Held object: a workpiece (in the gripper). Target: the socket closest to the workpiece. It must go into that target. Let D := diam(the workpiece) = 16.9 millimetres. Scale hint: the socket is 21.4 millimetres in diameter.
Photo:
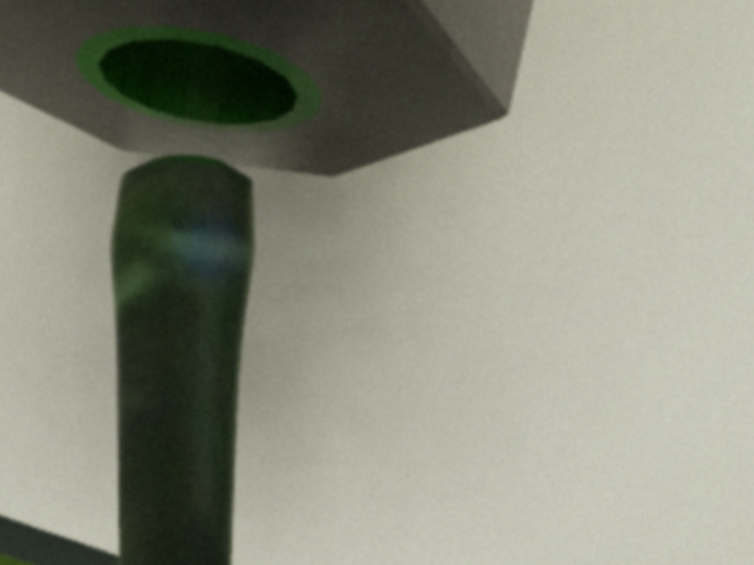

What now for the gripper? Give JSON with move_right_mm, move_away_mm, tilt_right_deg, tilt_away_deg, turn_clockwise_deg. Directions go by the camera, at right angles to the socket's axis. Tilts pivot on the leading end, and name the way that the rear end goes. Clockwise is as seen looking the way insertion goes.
{"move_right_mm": -0.1, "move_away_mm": -5.4, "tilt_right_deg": -9, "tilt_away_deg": -2, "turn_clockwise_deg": 0}
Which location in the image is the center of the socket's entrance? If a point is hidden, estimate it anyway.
(197, 87)
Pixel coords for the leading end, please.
(184, 163)
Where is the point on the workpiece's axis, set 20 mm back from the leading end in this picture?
(180, 336)
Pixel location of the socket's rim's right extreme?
(296, 105)
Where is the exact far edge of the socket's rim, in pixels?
(191, 120)
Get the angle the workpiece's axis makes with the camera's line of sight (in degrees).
76.9°
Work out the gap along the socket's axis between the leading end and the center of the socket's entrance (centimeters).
0.7 cm
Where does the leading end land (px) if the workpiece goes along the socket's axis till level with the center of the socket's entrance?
(195, 104)
